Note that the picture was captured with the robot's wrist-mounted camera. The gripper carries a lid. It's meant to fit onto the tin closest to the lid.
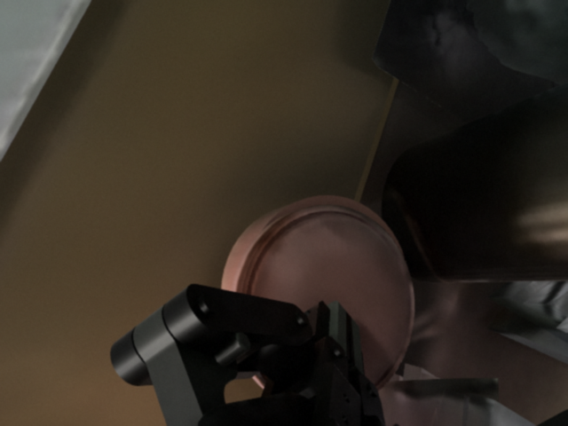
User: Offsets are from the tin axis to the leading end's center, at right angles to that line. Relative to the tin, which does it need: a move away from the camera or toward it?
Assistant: away
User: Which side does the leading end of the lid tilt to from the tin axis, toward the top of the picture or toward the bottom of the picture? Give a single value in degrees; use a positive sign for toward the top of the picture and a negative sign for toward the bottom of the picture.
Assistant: -1
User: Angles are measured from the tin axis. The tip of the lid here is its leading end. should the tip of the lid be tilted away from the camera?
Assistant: yes
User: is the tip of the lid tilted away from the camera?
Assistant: no
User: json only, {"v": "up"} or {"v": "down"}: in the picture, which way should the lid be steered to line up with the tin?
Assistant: {"v": "up"}
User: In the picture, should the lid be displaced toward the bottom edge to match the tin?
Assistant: No
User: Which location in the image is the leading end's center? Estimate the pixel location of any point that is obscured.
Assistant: [322, 304]
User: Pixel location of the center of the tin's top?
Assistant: [332, 289]
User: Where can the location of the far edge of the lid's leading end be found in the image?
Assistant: [403, 307]
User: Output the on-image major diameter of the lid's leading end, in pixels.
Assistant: 200 px
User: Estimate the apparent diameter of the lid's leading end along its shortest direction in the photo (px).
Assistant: 172 px
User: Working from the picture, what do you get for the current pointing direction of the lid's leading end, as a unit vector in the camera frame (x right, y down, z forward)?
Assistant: [-0.41, 0.15, 0.90]
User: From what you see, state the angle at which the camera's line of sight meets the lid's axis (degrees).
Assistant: 29°
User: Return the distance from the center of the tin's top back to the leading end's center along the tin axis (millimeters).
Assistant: 4 mm
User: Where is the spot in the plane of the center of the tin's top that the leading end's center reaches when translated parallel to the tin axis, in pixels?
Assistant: [318, 304]
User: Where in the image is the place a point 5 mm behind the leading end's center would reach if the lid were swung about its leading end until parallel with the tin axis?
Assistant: [327, 304]
